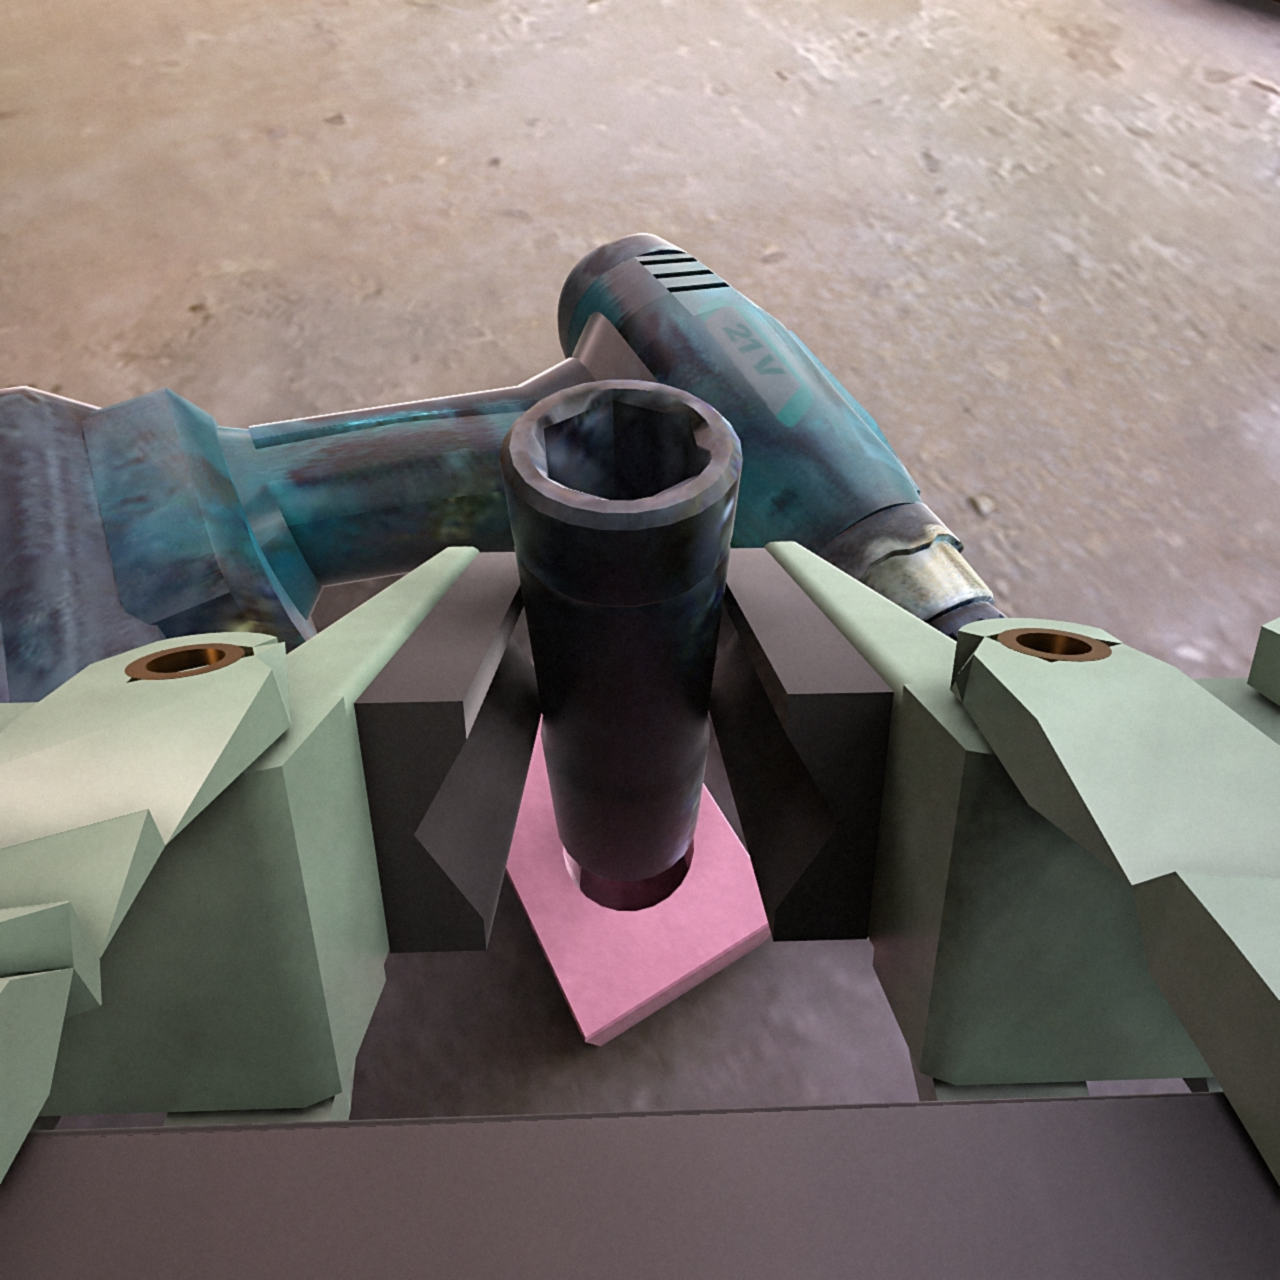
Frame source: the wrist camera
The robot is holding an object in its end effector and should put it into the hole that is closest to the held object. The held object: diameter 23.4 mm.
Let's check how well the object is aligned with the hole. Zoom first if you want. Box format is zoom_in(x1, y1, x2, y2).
zoom_in(340, 420, 950, 1030)
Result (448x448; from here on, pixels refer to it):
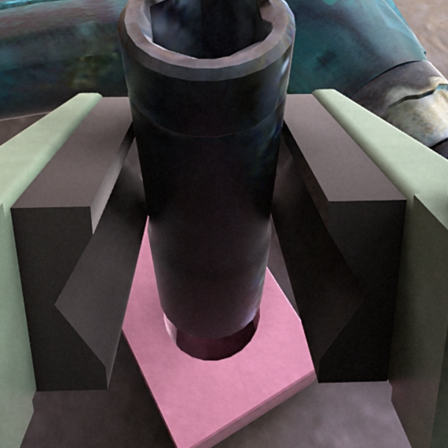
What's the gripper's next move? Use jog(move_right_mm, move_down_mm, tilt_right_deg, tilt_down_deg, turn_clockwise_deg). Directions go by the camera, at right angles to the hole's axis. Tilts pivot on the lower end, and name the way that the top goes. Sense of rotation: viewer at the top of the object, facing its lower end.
jog(-0.4, 0.1, -2, 10, 0)
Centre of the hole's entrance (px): (211, 310)
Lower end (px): (210, 291)
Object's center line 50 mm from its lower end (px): (208, 146)
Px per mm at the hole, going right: 3.9
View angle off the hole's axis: 15 degrees
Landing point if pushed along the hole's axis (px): (213, 310)
